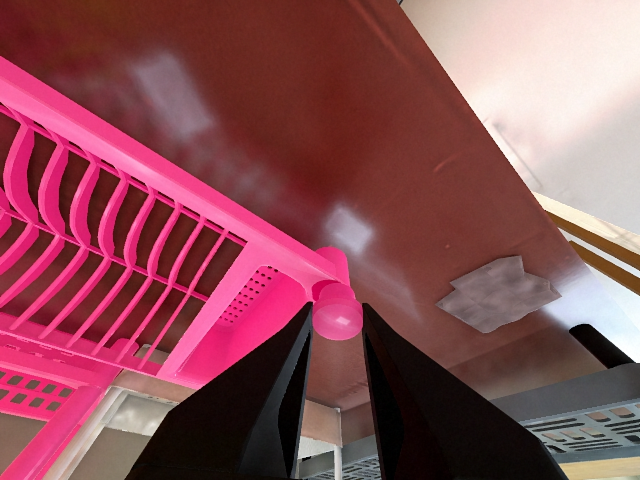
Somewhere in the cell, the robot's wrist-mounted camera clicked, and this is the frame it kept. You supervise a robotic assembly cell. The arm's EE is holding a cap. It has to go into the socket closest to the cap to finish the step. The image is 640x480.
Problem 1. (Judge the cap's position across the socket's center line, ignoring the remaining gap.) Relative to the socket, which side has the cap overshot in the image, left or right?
Right

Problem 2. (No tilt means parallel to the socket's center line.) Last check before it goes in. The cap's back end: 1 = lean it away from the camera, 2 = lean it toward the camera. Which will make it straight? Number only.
1

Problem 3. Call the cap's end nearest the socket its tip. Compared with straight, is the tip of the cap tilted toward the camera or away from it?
The tip is tilted 7° away from the camera.
